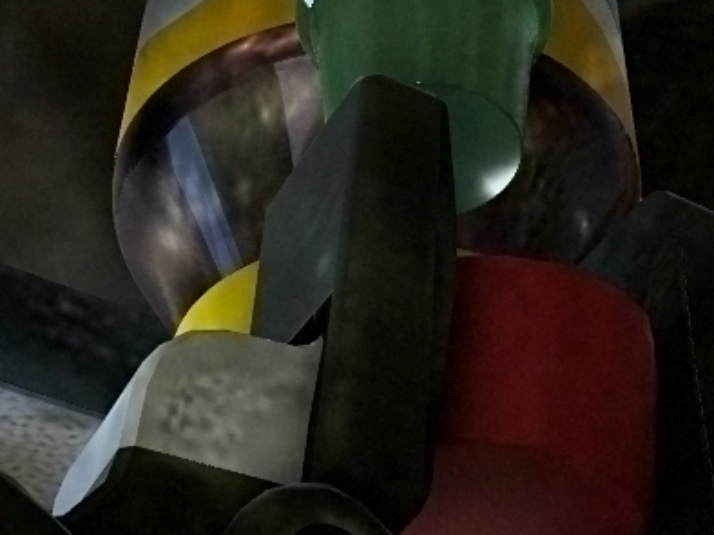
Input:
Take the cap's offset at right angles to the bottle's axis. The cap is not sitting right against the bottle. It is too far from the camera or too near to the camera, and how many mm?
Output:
Too near to the camera, by 2 mm.

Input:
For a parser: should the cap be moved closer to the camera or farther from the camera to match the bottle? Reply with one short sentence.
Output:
It should be moved farther from the camera.

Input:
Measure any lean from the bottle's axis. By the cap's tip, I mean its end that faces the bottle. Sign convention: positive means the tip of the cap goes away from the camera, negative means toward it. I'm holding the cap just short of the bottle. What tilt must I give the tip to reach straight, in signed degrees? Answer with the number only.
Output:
8

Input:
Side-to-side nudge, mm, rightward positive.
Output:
-6 mm

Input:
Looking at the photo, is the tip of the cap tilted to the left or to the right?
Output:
To the right.

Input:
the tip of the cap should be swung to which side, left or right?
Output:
left

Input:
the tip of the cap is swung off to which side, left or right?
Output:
right
